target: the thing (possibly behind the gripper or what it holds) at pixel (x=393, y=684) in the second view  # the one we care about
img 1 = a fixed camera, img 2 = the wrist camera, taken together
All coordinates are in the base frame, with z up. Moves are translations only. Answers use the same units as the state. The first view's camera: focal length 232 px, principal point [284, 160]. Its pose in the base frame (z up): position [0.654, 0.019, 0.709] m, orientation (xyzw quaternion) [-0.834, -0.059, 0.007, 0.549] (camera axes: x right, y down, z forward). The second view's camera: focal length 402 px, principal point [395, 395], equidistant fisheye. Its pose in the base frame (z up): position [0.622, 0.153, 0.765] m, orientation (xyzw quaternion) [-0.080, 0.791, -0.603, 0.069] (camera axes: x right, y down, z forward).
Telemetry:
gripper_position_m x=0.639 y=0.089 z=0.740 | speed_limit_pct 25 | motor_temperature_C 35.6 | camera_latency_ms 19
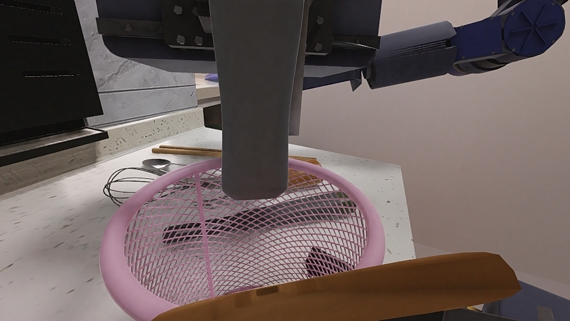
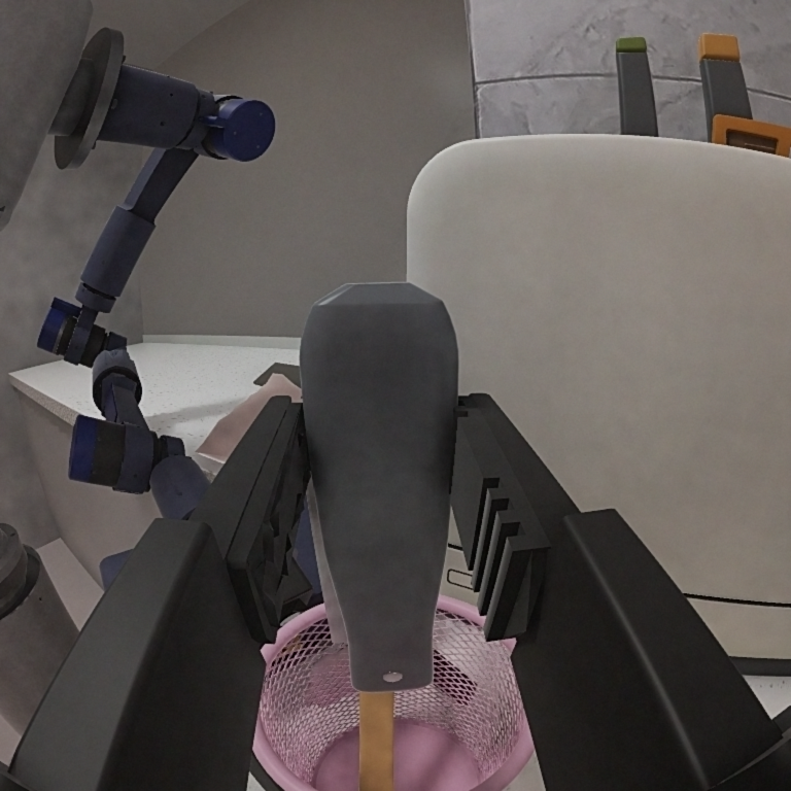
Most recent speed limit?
25%
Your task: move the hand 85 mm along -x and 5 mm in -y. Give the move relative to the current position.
x=-0.085 y=-0.005 z=0.000
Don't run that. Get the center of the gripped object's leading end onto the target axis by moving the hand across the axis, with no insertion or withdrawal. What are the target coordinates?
x=0.639 y=0.088 z=0.740
